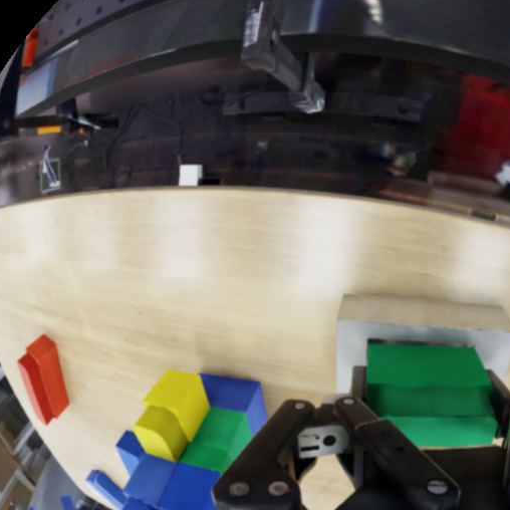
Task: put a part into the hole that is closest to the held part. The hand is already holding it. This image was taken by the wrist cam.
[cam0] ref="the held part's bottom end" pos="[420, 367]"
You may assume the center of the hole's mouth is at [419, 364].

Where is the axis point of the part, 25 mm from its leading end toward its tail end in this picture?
[425, 393]
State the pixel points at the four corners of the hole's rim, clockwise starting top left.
[367, 337], [476, 344], [464, 387], [364, 382]
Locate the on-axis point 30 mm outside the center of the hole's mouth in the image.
[424, 397]
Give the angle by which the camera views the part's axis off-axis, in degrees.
35
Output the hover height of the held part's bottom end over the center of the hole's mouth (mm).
6
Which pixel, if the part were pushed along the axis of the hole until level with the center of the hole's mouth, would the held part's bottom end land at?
[419, 362]
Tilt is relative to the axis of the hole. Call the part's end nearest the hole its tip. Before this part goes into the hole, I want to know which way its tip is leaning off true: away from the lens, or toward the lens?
Away from the lens
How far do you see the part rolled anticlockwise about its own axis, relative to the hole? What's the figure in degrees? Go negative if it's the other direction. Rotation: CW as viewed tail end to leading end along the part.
1
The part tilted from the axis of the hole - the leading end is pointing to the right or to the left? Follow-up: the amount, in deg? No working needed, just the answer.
1° left
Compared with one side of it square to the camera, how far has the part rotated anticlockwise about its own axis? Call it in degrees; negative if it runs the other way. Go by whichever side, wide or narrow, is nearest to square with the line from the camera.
-15
